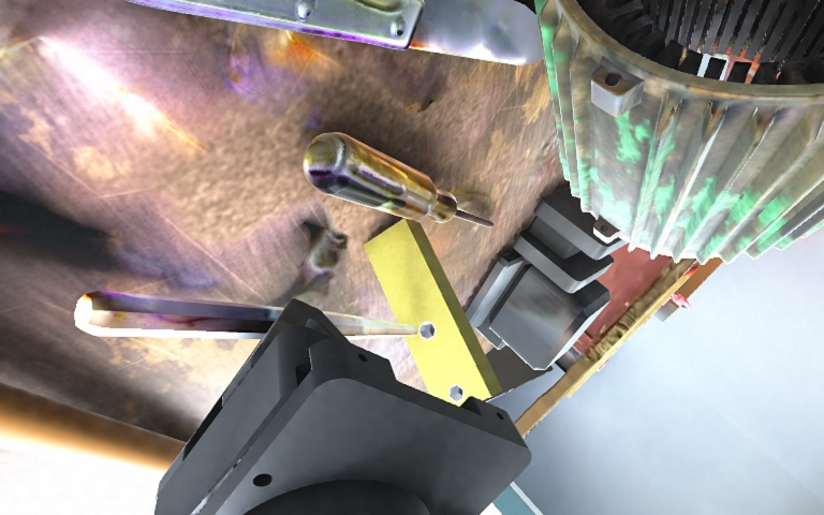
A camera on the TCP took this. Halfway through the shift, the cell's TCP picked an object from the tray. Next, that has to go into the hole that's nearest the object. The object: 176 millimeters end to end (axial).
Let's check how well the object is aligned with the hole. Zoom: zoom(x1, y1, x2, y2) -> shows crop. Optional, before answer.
zoom(370, 290, 480, 400)
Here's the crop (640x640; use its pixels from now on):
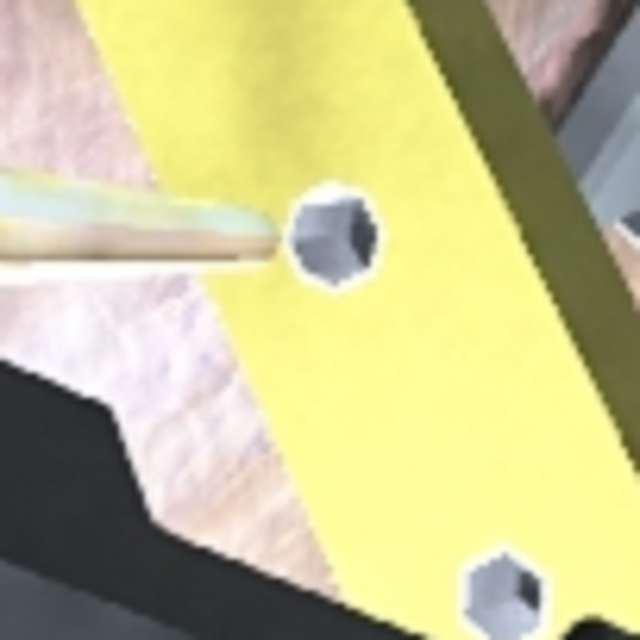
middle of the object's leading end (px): [254, 239]
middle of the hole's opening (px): [333, 237]
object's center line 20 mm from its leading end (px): [141, 232]
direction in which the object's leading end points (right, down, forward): [0.53, 0.16, 0.84]
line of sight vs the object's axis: 31.6°
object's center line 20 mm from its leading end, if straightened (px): [161, 245]
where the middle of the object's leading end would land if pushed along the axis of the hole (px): [291, 236]
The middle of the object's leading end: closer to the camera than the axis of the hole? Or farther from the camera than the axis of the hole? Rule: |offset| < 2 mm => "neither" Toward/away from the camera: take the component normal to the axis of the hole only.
farther
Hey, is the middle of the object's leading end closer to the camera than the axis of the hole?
no
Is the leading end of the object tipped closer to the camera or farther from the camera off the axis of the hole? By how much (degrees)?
6.0° closer
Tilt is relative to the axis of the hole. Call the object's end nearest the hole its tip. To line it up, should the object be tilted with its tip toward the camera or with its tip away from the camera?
Tilt it 6.0° with its tip away from the camera.
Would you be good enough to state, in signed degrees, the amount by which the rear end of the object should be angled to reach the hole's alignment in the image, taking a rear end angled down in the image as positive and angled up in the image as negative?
+3.9°
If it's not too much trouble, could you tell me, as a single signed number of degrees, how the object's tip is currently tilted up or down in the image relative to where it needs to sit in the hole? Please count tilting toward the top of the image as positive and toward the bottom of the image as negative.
-3.9°
